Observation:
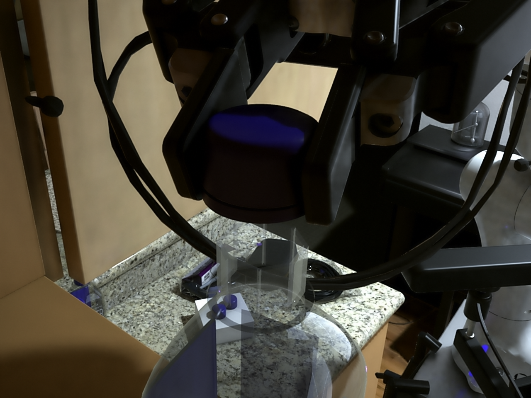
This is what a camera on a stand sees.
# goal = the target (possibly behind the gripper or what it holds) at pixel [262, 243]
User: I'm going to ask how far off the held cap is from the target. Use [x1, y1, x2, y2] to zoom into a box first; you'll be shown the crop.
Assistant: [130, 30, 420, 320]
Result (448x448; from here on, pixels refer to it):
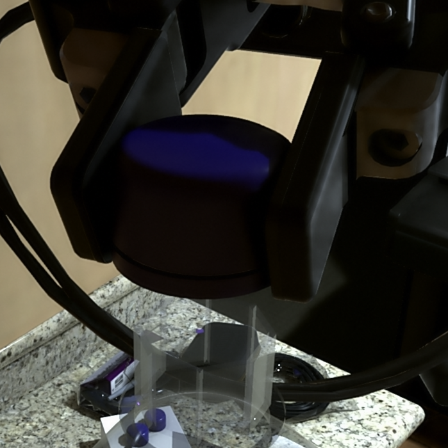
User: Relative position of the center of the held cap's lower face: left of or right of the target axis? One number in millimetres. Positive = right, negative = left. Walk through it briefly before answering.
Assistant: Lower end at [202, 251], target at [204, 329]
Gap along the axis ≈ 17.3 mm
Pushed straight on, it lands at [200, 335]
Its miss has a component of 4.1 px left
Scale that way ≈ 5.59 px/mm
Offset = 4.1 / 5.59 = 0.7 mm
Answer: -0.7
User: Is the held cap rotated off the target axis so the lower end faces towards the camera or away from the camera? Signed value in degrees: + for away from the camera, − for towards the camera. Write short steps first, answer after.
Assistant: If it were straight, the held cap would be seen about 60° from end-on
It's seen about 61° from end-on
Its tail end leans 61 - 60 = 1° away from the camera, so its lower end points towards the camera
Answer: -1
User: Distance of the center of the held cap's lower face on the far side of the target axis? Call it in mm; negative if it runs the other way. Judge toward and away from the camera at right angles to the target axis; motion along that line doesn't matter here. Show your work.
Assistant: Lower end at [202, 251], target at [204, 329]
Gap along the axis ≈ 17.3 mm
Pushed straight on, it lands at [200, 335]
Its miss has a component of 6.2 px towards the camera
Scale that way ≈ 3.2 px/mm
Offset = 6.2 / 3.2 = 1.9 mm
Answer: -1.9
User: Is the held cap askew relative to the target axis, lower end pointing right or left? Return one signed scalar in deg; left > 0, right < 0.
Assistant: 0
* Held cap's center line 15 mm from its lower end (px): [204, 169]
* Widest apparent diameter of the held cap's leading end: 183 px
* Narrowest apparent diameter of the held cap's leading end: 88 px
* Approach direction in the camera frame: [-0.03, 0.86, 0.51]
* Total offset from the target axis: 2.1 mm
